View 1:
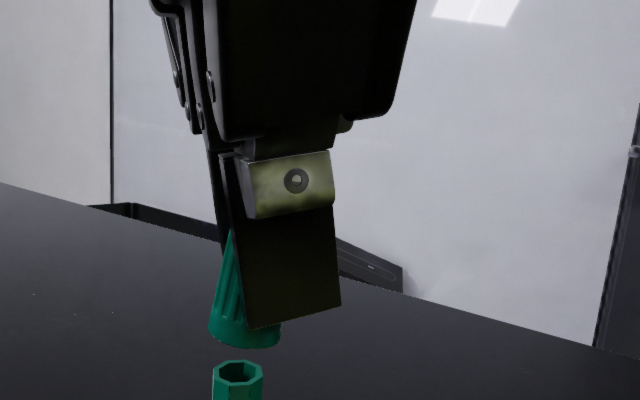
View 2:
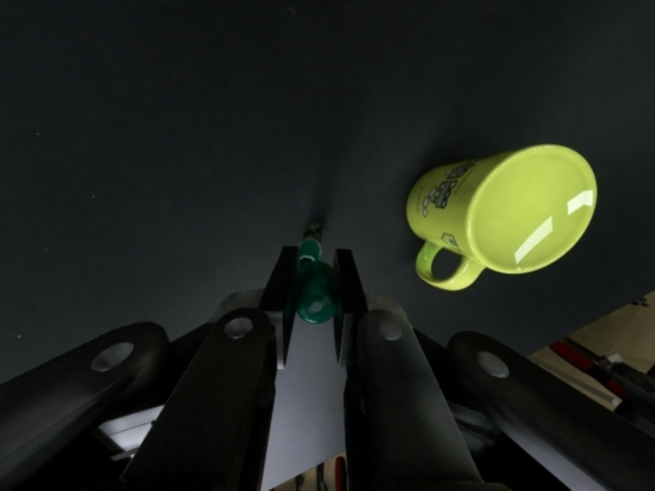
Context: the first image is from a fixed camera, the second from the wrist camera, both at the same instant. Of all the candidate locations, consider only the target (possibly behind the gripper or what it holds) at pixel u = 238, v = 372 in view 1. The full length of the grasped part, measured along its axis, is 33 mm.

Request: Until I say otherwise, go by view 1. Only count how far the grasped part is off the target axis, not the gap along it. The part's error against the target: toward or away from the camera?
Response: Toward

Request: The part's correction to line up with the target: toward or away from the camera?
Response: Away

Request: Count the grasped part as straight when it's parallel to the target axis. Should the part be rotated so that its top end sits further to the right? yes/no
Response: no

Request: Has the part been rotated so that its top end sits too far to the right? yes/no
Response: yes

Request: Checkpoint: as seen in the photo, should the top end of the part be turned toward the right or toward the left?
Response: left

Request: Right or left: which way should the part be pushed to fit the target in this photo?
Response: It should be pushed to the left.
